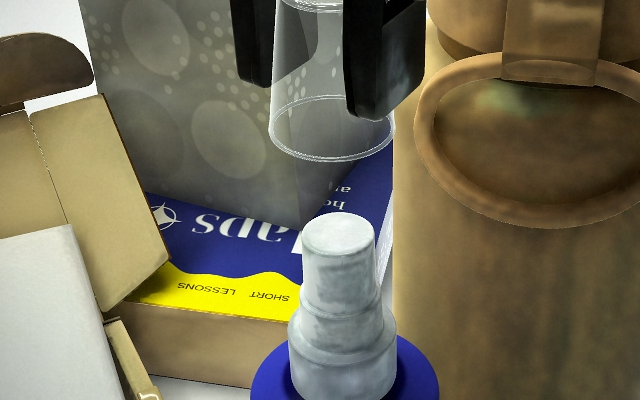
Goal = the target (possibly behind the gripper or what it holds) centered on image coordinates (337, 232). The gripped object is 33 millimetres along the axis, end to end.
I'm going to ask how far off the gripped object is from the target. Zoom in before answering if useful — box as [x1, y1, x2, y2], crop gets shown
[110, 0, 490, 380]
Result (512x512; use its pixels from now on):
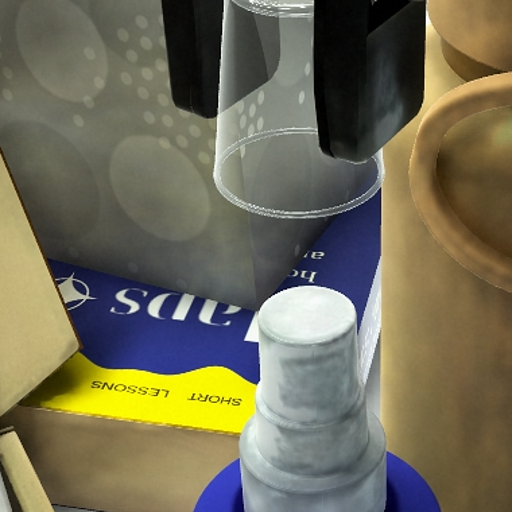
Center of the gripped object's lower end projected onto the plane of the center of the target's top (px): [304, 322]
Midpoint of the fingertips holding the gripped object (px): [296, 111]
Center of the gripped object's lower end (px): [299, 173]
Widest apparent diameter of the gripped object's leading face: 171 px
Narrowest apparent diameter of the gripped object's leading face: 88 px
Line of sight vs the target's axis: 53°
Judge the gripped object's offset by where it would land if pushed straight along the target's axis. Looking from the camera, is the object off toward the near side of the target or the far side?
Near side
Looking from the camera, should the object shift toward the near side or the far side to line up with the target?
Far side
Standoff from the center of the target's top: 30.4 mm
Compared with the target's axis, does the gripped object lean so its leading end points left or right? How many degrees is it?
Left, 1°
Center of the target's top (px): [306, 313]
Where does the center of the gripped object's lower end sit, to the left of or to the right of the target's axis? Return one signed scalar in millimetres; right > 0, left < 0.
-0.4
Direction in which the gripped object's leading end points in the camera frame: [0.02, 0.82, 0.57]
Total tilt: 1°
